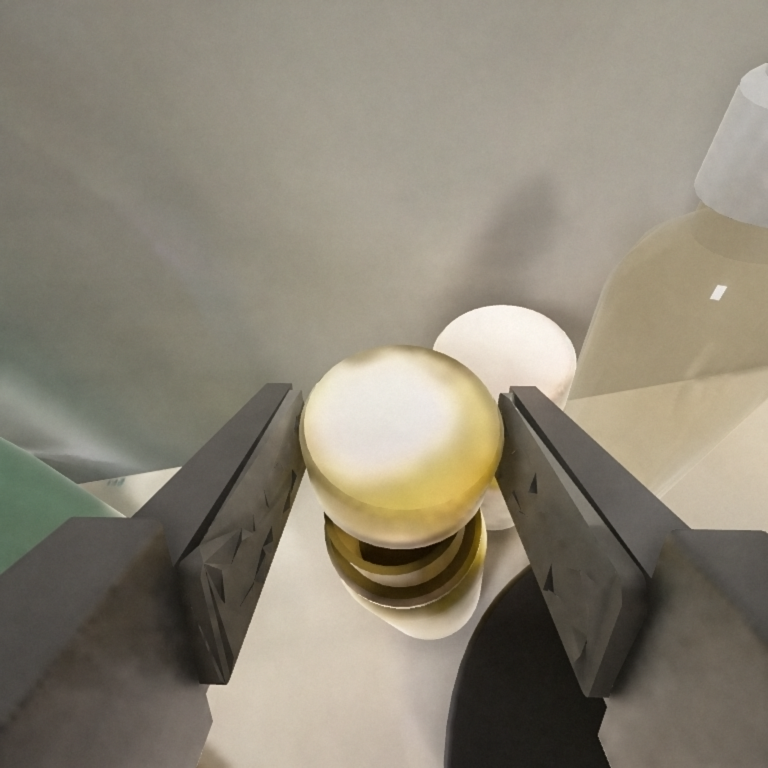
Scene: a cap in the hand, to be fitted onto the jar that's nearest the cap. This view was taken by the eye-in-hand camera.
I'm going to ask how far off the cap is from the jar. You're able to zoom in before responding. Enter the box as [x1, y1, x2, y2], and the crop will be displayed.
[270, 310, 580, 620]
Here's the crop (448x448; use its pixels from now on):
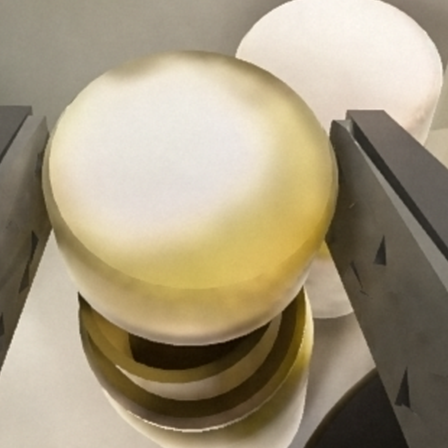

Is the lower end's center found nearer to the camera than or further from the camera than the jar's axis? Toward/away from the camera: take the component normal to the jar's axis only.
further

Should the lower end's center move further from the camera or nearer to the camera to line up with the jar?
nearer

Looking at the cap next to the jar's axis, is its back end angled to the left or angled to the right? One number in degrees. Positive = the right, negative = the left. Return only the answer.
10

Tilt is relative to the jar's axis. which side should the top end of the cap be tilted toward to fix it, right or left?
left

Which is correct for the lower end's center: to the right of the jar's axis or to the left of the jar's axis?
right
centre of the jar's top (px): [176, 271]
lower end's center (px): [186, 215]
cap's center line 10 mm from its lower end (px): [188, 173]
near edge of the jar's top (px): [214, 377]
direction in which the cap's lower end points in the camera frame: [0.00, 0.62, 0.79]
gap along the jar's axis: 5.6 mm
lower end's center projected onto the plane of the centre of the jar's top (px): [192, 233]
